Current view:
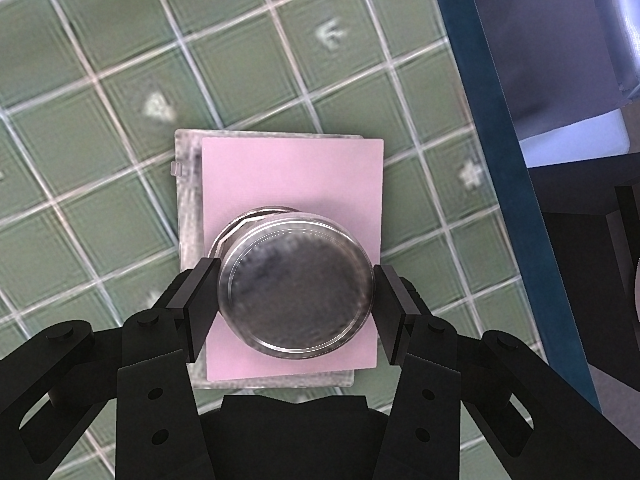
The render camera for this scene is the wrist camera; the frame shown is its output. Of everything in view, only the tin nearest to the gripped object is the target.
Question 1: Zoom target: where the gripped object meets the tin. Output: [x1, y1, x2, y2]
[160, 150, 440, 430]
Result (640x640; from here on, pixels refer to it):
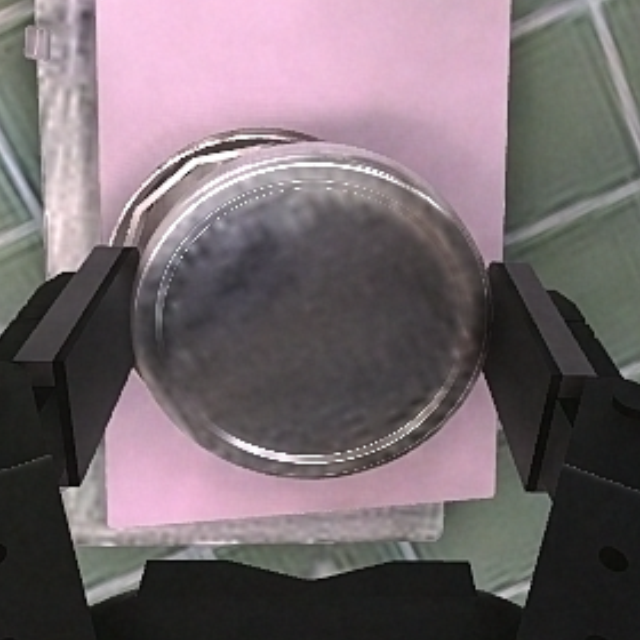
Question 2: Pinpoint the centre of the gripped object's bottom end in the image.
(314,309)
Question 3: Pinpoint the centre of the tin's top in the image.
(261,289)
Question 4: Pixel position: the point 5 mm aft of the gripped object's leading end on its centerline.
(314,321)
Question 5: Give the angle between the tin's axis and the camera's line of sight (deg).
16 degrees
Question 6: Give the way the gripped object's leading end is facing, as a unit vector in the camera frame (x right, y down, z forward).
[-0.06, -0.30, 0.95]
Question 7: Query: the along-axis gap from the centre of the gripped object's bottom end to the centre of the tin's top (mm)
8.5 mm
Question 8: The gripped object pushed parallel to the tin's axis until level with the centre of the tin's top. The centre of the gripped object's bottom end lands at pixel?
(315,297)
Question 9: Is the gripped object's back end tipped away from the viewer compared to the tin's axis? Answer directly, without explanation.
yes
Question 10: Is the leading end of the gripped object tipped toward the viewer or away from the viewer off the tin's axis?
toward
